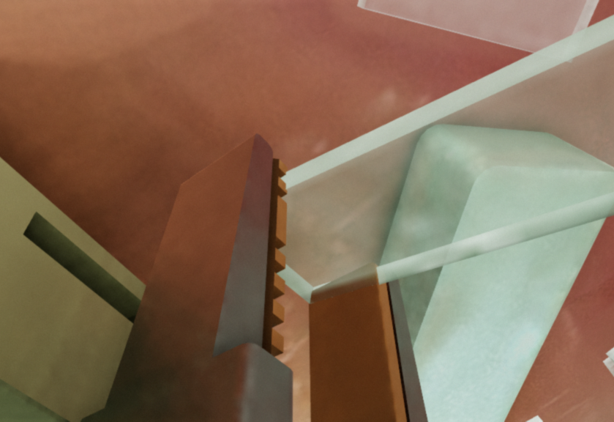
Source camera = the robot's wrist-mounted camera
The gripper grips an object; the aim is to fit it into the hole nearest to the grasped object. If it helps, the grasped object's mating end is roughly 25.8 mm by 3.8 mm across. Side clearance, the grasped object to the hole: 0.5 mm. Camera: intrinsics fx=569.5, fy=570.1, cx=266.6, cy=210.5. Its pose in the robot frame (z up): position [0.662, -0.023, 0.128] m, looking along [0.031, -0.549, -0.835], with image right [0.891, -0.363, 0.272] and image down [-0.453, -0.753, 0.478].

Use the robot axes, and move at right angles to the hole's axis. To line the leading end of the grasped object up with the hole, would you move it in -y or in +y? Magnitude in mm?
15.0 mm +y

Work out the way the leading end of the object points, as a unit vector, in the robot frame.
[-0.80, -0.30, -0.53]

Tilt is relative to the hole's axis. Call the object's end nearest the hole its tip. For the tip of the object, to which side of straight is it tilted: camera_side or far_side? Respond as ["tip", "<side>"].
["tip", "far_side"]

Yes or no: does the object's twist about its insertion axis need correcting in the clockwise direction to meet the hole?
Yes

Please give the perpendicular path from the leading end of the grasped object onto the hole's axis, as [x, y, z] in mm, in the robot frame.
[-6.7, 15.0, 7.2]

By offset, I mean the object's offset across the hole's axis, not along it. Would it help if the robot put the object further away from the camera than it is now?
No

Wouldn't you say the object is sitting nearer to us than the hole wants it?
No

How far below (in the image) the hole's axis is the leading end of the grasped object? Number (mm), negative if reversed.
7.3

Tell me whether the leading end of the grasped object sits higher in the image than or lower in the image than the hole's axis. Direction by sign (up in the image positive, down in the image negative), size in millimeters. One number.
-7.3

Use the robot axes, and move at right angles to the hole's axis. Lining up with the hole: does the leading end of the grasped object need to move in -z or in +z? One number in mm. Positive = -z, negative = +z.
-7.2
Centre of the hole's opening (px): (93, 275)
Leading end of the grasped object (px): (266, 257)
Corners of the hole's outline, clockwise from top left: (36, 211), (151, 309), (144, 332), (22, 234)
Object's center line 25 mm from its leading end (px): (395, 208)
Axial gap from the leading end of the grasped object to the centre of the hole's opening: 21.8 mm
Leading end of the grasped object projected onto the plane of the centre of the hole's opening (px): (168, 293)
